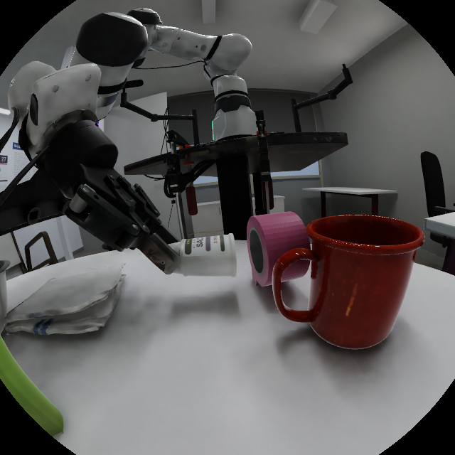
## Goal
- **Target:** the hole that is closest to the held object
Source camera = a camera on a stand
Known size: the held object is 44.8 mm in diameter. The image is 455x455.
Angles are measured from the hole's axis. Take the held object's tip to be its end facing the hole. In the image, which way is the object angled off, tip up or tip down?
Tip down

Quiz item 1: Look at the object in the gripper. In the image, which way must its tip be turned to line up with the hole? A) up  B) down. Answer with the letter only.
A

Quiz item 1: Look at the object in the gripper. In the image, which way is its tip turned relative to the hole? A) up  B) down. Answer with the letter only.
B

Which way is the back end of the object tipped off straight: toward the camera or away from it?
The back end is tipped away from the camera.

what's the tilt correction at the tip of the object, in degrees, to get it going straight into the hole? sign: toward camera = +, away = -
-4.4°
